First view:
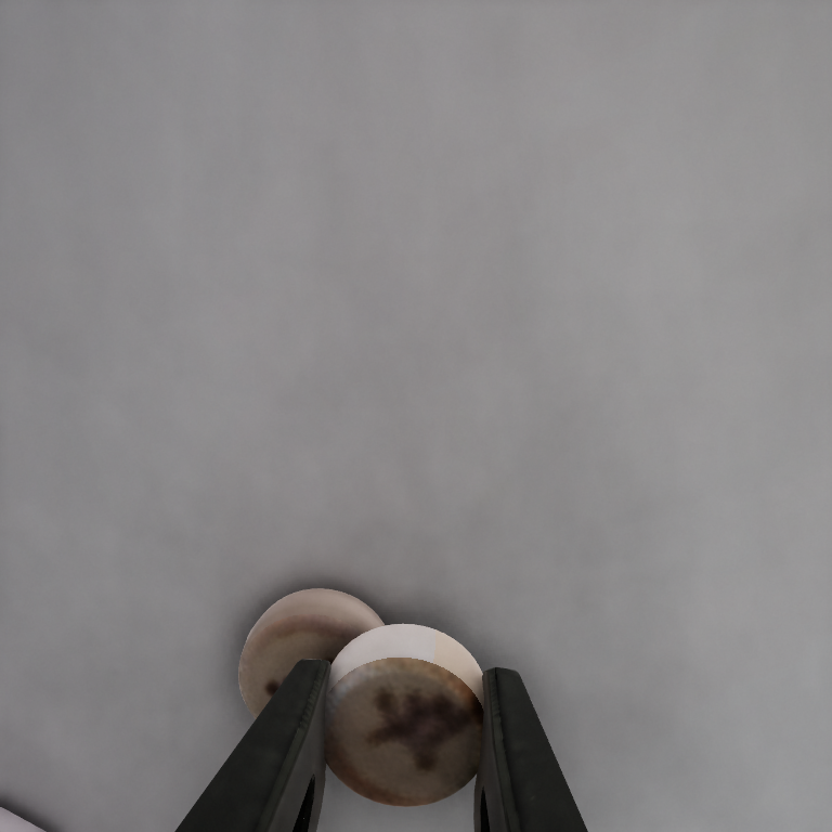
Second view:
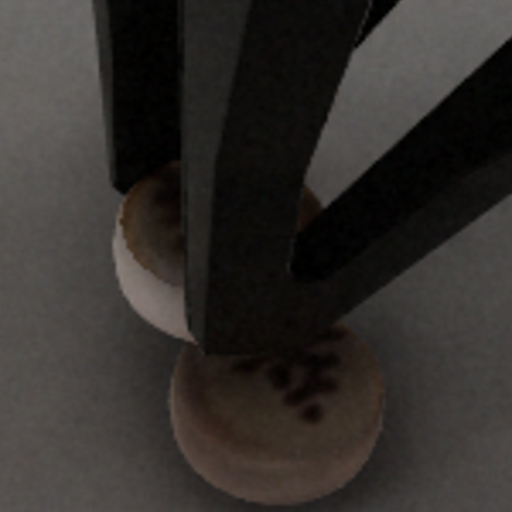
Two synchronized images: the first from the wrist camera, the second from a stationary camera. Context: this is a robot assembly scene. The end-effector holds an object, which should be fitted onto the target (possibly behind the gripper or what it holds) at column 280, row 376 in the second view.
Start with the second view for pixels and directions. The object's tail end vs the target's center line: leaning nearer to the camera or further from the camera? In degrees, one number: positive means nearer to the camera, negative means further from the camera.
0
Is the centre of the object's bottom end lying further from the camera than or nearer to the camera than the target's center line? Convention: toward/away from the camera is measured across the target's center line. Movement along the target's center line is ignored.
further
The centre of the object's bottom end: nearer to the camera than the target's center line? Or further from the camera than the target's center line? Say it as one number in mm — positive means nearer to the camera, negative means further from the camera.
-13.4
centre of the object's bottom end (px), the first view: (406, 692)
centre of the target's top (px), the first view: (312, 684)
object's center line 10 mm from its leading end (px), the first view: (402, 737)
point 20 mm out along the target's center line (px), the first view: (282, 776)
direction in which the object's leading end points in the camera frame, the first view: [0.04, -0.20, 0.98]
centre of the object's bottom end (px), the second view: (219, 273)
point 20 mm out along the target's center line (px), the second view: (294, 262)
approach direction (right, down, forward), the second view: [-0.08, 0.59, 0.81]
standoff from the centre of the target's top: 2.9 mm
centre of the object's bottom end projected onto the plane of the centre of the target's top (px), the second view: (219, 288)
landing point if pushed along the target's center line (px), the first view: (407, 681)
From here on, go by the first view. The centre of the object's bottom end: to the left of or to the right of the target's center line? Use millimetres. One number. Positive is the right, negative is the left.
15.4
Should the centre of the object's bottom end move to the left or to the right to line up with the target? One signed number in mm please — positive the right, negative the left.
-15.4
